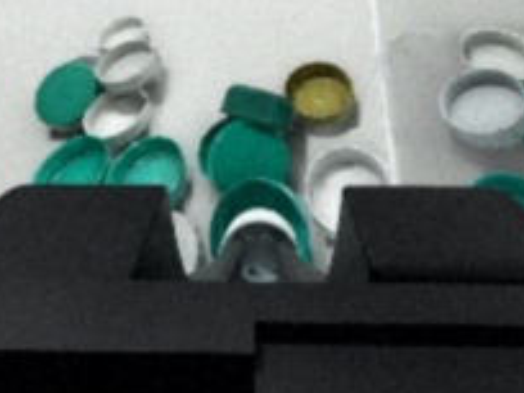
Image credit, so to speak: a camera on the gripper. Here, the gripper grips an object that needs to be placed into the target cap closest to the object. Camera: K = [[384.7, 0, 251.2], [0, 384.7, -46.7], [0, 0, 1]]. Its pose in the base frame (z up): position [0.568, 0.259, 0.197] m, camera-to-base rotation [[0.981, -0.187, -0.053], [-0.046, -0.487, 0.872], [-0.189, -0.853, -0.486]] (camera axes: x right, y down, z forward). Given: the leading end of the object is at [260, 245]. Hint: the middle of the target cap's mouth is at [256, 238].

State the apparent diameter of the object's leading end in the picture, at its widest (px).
79

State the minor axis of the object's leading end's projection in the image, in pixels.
73

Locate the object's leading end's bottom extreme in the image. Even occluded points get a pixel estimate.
[261, 285]

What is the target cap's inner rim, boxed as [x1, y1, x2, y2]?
[211, 181, 305, 302]

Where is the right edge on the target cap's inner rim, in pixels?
[306, 242]

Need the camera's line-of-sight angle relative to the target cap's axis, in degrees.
21

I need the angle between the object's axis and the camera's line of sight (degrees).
31

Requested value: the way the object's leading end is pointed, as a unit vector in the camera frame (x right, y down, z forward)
[0.05, 0.11, 0.99]

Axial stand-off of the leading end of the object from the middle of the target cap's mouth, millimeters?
Can't tell exactly from this far: about 2 to 21 mm. A closer look would settle it.

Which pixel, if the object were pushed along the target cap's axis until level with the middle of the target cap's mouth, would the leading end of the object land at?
[271, 233]

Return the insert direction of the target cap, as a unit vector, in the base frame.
[0.16, 0.58, -0.80]

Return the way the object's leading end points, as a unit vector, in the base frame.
[-0.03, 0.81, -0.59]

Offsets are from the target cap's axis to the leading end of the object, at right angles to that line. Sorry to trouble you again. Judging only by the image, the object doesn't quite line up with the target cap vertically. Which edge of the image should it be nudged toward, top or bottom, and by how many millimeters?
Bottom, 2.0 mm

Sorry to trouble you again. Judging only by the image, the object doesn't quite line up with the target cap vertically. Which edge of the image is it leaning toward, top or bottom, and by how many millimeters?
Top, 2.0 mm

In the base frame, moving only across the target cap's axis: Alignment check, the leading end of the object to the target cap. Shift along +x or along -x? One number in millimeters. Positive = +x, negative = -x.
-6.1

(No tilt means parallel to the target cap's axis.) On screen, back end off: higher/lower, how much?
Lower, 17°

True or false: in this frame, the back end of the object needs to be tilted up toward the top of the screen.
True
